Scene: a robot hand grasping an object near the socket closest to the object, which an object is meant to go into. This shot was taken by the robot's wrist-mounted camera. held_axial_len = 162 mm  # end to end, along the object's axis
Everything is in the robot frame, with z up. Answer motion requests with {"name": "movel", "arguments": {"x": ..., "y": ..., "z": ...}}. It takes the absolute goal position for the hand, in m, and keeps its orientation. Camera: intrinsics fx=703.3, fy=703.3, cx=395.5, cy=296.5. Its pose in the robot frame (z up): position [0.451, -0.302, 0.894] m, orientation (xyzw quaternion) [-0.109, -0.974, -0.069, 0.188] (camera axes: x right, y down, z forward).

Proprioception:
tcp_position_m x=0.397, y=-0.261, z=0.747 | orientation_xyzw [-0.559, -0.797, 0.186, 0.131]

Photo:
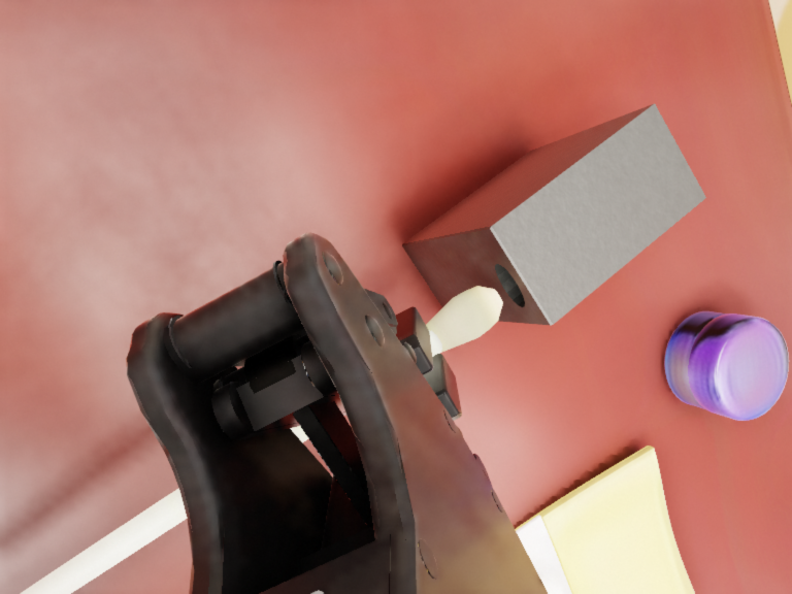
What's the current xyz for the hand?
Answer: x=0.397, y=-0.261, z=0.747
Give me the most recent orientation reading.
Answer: [-0.559, -0.797, 0.186, 0.131]
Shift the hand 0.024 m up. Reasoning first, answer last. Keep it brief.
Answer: Now at x=0.397, y=-0.261, z=0.747
Move by x=0.000, y=0.000, z=0.024
x: 0.397 + 0.000 = 0.397
y: -0.261 + 0.000 = -0.261
z: 0.747 + 0.024 = 0.771
Answer: {"name": "movel", "arguments": {"x": 0.397, "y": -0.261, "z": 0.771}}
